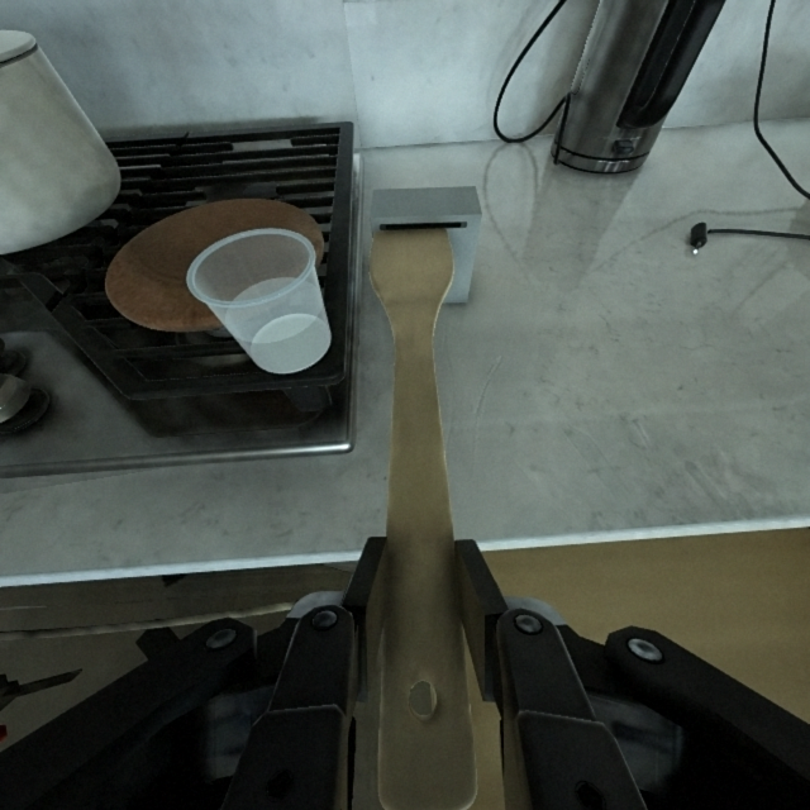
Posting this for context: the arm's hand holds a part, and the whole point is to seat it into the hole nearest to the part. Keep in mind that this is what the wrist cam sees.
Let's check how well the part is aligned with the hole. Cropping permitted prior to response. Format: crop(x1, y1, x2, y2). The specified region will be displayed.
crop(310, 90, 620, 400)
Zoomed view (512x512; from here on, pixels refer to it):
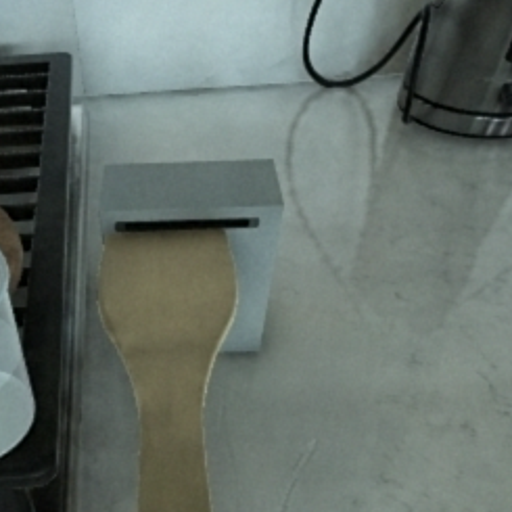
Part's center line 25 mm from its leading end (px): x=165, y=258
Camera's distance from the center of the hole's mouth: 28.9 cm
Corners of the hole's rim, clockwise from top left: x=123, y=222, x=250, y=218, x=249, y=227, x=124, y=231
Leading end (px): x=165, y=232
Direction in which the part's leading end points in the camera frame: [-0.01, -0.81, 0.59]

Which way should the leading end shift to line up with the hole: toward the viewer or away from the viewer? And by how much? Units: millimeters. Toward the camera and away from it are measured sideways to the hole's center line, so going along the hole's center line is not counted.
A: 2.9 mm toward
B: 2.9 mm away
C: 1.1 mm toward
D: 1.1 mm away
A
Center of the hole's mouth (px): x=186, y=224

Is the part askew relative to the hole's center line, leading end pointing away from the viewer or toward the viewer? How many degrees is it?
4 degrees away
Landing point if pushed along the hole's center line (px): x=165, y=232

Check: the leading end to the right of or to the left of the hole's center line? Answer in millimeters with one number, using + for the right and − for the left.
-10.7

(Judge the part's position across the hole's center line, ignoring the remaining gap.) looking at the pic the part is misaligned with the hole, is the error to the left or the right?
to the left

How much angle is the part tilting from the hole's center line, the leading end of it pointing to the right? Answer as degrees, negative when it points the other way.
-1
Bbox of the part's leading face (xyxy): [109, 226, 220, 238]
